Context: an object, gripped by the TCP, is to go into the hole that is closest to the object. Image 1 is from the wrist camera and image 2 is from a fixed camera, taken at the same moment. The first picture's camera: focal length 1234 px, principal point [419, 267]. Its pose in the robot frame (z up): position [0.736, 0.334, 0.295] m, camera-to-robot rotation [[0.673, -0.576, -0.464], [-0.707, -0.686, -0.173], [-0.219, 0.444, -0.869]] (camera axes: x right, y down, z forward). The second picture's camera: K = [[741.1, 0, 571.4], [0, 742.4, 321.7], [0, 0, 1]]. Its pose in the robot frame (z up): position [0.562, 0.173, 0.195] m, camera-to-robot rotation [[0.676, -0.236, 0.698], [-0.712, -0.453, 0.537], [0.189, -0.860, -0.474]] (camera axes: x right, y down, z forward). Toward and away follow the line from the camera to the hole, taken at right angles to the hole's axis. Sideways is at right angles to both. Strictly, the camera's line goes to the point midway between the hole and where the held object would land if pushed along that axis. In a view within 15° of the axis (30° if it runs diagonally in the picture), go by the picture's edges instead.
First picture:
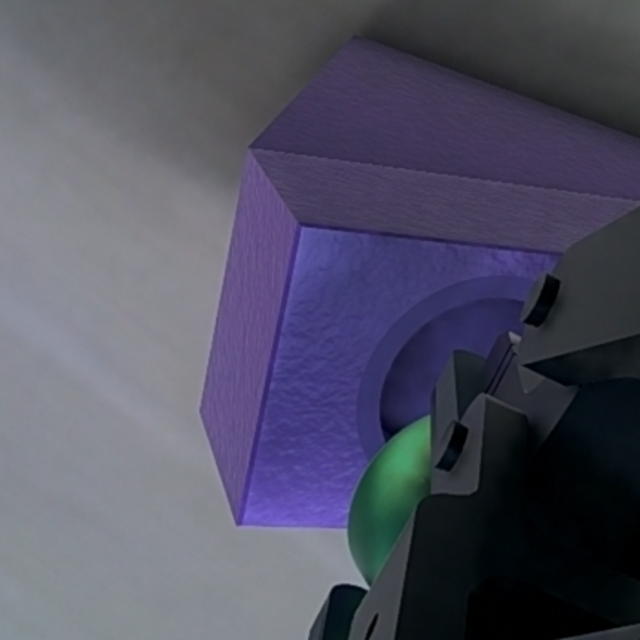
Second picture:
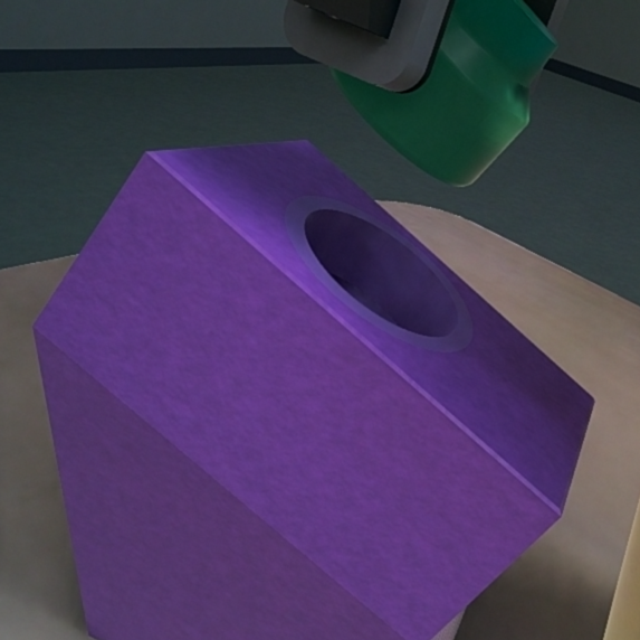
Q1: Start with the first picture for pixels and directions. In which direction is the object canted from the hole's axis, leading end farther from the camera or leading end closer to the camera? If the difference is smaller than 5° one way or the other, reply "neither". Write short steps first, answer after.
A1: If it were straight, the object would be seen about 38° from end-on
It's seen about 41° from end-on
Its rear end leans 41 - 38 = 3° farther from the camera, so its leading end points closer to the camera
Answer: neither
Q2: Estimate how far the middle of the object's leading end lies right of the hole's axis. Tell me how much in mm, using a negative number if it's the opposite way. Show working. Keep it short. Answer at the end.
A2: Leading end at [450, 501], hole at [481, 396]
Gap along the axis ≈ 25.2 mm
Pushed straight in, it lands at [397, 417]
Its miss has a component of 80.8 px left
Scale that way ≈ 6.28 px/mm
Offset = 80.8 / 6.28 = 12.9 mm
Answer: -12.9
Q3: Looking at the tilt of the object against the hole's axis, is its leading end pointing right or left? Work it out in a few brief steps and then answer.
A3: Leading end at [450, 501]
10 mm back along its center line: [480, 541]
If it were straight, that would be at [475, 541]
The difference has a component of 4.5 px right
At about 7.54 px/mm, that's 4.5 / 7.54 = 0.6 mm
Its rear end leans asin(0.6 / 10) = 3° that way, so its leading end points left
Answer: left
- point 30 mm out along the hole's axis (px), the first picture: [557, 493]
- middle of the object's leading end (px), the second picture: [402, 121]
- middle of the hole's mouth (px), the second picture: [385, 271]
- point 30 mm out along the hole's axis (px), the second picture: [484, 151]
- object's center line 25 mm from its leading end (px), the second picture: [502, 12]
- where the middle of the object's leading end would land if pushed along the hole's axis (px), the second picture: [320, 227]
